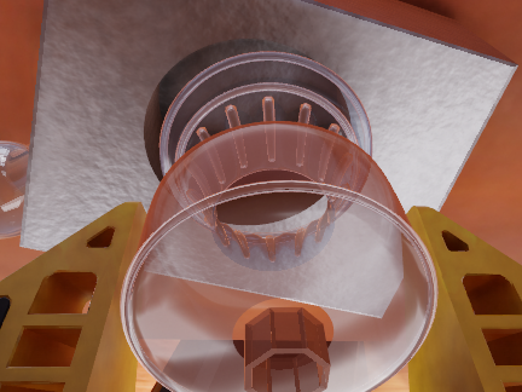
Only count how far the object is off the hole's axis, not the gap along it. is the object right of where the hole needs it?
yes
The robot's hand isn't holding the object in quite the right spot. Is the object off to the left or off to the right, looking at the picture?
It's off to the right.
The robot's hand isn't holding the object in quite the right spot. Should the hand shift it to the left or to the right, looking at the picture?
It should shift it to the left.
